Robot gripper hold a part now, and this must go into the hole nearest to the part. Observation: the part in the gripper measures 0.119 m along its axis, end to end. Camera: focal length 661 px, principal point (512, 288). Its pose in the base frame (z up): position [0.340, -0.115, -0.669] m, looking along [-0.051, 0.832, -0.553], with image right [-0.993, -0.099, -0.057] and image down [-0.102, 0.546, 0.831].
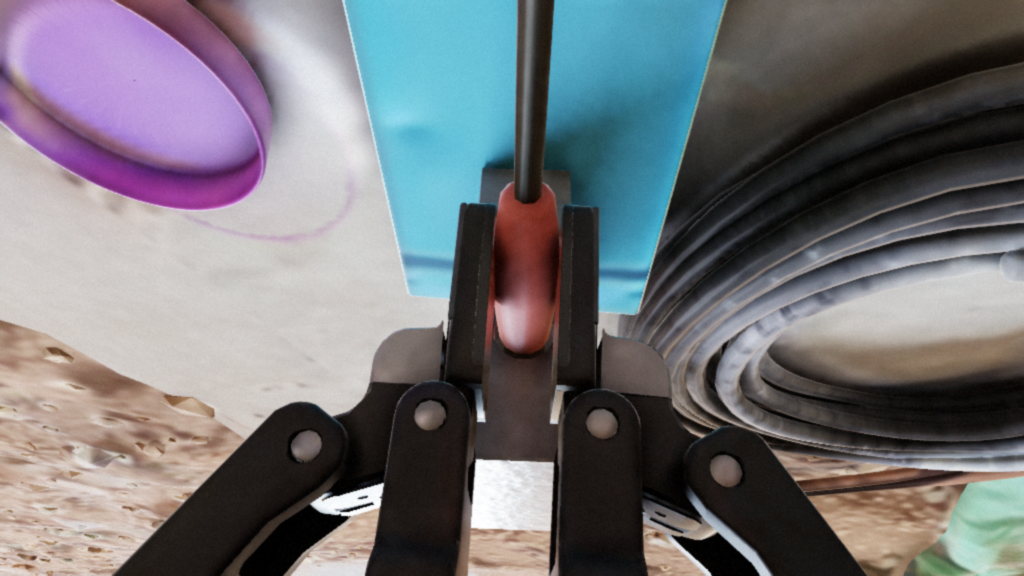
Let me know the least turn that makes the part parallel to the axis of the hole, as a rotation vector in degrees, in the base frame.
[0, 0, 0]
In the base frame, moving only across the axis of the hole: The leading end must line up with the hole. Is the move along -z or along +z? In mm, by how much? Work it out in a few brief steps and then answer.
Move right ≈ 0.0 mm, along [-0.99, -0.10, -0.02]
Move to the far side ≈ 2.4 mm, along [0.02, 0.00, -1.00]
z: 0.0 × -0.02 + 2.4 × -1.0 = -2.4 mm
=> -z, 2.4 mm
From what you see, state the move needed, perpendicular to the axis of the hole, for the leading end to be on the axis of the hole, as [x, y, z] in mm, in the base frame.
[0.0, 0.0, -2.4]
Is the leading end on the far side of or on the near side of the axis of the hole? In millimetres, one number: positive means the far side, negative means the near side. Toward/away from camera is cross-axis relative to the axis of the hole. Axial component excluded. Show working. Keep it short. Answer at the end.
Leading end at (523, 336), hole at (524, 331)
Gap along the axis ≈ 2.0 mm
Pushed straight in, it lands at (523, 340)
Its miss has a component of 8.7 px to the near side
Scale that way ≈ 3.59 px/mm
Offset = 8.7 / 3.59 = 2.4 mm
=> -2.4
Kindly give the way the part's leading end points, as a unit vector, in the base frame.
[-0.10, 1.00, 0.00]
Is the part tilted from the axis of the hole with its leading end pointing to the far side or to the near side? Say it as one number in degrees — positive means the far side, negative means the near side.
0
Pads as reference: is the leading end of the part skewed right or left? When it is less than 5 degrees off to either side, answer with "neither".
neither
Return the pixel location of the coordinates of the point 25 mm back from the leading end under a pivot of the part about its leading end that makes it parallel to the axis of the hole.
(525, 276)
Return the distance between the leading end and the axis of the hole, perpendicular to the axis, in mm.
2.4 mm
